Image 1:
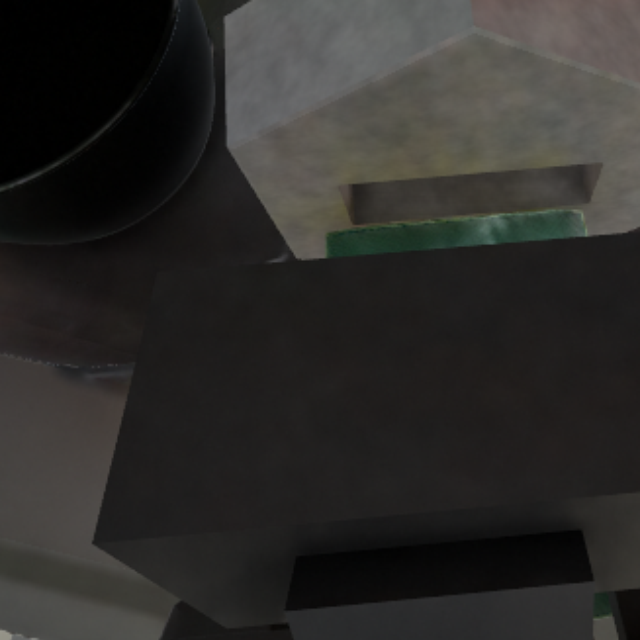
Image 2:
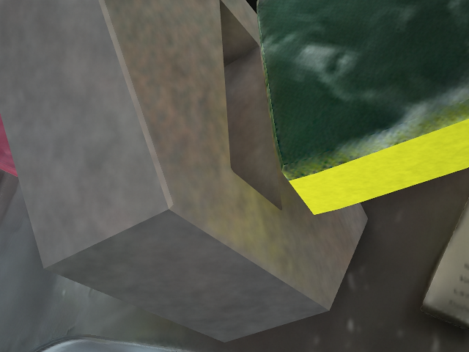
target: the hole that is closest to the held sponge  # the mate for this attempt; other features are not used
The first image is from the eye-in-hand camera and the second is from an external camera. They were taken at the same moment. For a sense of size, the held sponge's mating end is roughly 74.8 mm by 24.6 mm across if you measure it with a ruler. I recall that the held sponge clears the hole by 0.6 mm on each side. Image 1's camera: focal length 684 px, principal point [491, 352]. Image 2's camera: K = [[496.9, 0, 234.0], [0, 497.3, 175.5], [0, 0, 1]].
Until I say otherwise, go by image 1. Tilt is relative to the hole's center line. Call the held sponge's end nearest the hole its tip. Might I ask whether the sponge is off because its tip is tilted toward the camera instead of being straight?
Yes
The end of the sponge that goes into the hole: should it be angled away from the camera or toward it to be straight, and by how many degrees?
Away from the camera, 7°
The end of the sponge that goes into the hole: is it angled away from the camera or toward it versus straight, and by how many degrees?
Toward the camera, 7°
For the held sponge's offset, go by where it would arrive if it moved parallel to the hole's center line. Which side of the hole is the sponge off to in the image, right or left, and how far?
Left, 6.4 mm
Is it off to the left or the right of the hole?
left
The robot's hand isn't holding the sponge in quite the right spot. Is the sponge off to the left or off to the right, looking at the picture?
It's off to the left.
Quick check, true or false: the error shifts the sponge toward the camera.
False
